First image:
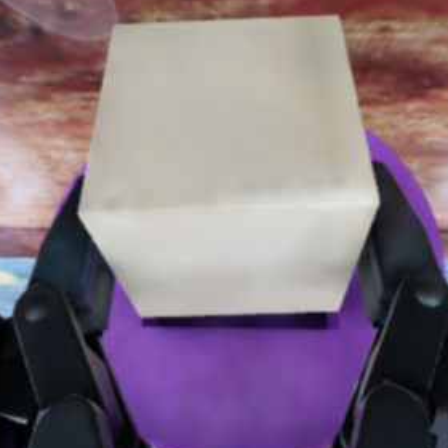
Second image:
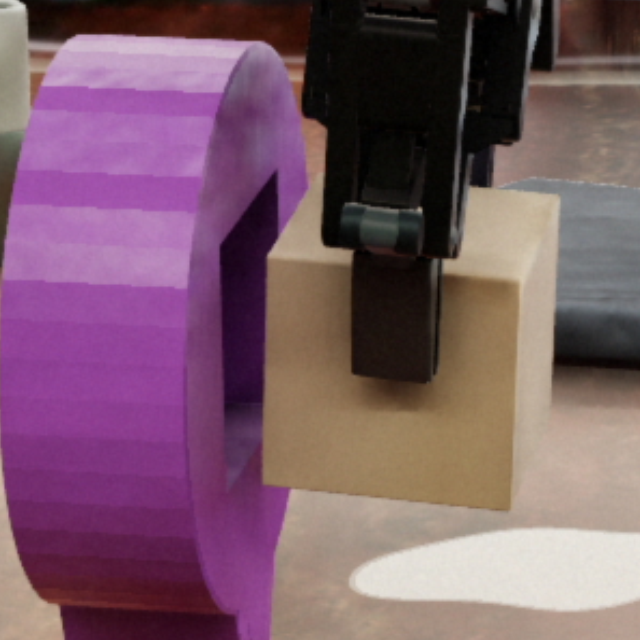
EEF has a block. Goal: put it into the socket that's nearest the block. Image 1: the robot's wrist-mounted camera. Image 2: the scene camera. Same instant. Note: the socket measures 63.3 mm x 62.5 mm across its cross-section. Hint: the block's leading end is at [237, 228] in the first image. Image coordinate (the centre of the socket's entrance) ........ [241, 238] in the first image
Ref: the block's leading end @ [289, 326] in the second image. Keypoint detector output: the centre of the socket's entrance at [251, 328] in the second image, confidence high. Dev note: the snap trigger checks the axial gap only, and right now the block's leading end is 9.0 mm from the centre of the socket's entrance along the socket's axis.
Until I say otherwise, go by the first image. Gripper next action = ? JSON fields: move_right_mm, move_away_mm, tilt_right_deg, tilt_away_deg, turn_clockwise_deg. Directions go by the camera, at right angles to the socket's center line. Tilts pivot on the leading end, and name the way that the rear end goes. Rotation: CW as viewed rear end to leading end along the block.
{"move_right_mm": 1.3, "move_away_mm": 0.6, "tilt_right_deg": 0, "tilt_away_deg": -3, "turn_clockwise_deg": 3}
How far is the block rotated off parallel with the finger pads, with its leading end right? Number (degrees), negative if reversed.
-0.5
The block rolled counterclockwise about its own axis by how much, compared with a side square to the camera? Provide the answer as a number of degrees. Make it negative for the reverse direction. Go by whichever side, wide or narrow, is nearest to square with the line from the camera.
-2.9
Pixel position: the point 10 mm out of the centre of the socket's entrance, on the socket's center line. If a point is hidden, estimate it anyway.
[240, 225]
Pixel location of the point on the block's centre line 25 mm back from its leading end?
[233, 186]
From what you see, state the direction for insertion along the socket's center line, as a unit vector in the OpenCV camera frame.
[0.02, 0.51, 0.86]
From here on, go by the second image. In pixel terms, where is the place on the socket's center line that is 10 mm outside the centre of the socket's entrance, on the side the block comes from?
[292, 330]
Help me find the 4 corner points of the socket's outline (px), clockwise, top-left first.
[277, 167], [282, 407], [225, 495], [219, 245]
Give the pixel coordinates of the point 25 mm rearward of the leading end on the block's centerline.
[390, 336]
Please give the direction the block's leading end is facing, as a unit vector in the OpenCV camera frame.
[-0.99, -0.10, 0.13]
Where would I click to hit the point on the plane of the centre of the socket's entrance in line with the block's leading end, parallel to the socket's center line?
[252, 324]
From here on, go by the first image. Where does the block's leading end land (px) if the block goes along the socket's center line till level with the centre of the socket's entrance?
[238, 240]
